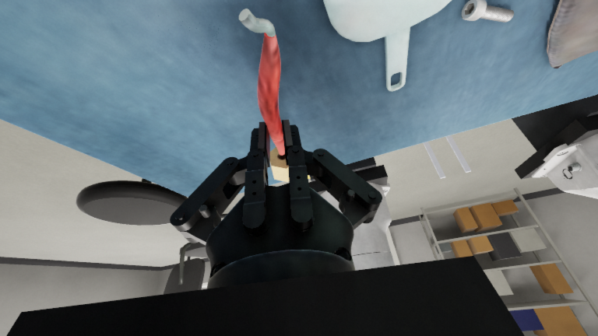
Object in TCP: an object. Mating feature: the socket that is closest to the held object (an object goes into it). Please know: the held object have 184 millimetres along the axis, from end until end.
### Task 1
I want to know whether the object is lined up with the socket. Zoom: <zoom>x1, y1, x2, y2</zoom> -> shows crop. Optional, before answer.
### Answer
<zoom>230, 90, 330, 190</zoom>
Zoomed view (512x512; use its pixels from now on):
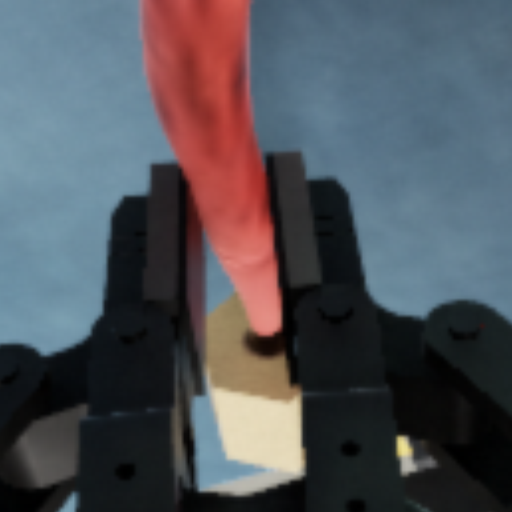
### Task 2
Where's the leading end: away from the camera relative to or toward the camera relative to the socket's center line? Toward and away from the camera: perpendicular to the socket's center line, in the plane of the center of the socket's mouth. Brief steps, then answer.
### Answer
Leading end at (266, 319), socket at (268, 339)
Gap along the axis ≈ 11.7 mm
Pushed straight in, it lands at (269, 345)
Its miss has a component of 6.1 px toward the camera
Scale that way ≈ 3.35 px/mm
Offset = 6.1 / 3.35 = 1.8 mm
Answer: Toward
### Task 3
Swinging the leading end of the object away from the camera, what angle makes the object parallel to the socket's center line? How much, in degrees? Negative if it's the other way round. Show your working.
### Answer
If it were straight, the object would be seen about 34° from end-on
It's seen about 19° from end-on
Its back end leans 34 - 19 = 15° toward the camera, so its leading end points away from the camera
Answer: -15
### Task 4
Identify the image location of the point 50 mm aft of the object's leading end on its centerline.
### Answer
(252, 239)
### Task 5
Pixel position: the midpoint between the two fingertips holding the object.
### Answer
(234, 224)
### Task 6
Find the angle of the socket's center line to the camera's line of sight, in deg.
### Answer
33°
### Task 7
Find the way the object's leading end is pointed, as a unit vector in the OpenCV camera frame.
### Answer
[-0.02, 0.25, 0.97]
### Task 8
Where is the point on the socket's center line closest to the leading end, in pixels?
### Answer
(265, 313)
